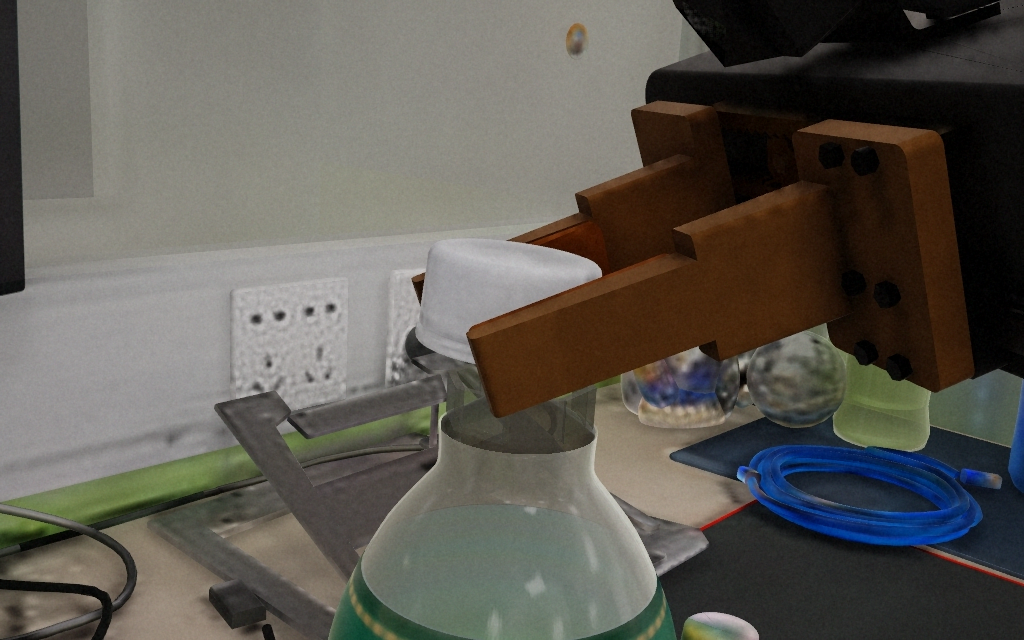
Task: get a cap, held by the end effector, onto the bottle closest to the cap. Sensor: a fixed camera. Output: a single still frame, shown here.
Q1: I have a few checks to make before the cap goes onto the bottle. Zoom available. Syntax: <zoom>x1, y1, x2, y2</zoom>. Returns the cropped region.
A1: <zoom>340, 190, 640, 490</zoom>
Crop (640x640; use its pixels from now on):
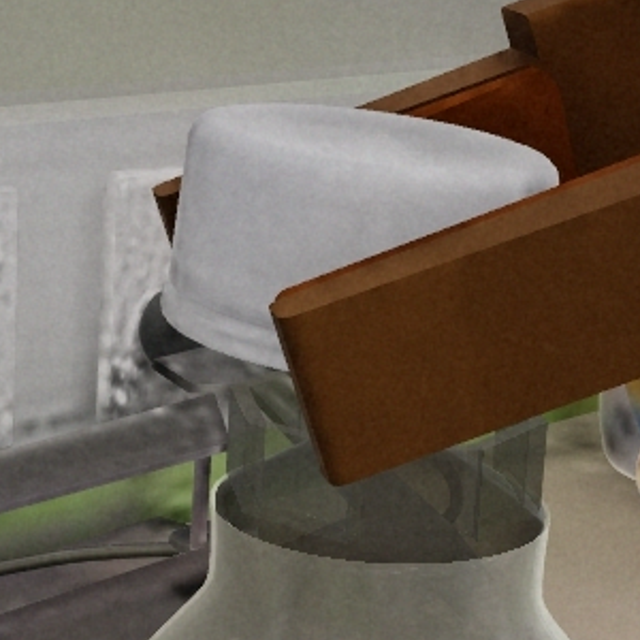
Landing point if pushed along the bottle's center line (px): (346, 383)
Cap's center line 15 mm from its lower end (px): (375, 148)
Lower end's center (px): (349, 332)

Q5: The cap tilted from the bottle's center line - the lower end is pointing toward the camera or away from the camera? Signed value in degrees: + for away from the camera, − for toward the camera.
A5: -1
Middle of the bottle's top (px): (386, 403)

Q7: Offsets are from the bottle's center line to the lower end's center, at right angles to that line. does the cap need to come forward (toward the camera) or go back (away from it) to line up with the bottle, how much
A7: forward, 4.9 mm

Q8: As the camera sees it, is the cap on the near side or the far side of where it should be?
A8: the far side
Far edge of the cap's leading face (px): (354, 289)
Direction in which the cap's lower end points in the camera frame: [-0.13, 0.97, 0.22]
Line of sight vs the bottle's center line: 73°

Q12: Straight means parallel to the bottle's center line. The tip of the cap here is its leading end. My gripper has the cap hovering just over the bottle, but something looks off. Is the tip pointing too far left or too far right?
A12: Too far left.

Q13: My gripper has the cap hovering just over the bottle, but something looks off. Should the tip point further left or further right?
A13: Further right.
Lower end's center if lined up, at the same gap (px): (390, 351)
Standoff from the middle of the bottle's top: 4.2 mm

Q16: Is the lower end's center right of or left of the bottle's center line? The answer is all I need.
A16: Left

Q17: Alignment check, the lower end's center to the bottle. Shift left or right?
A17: Right
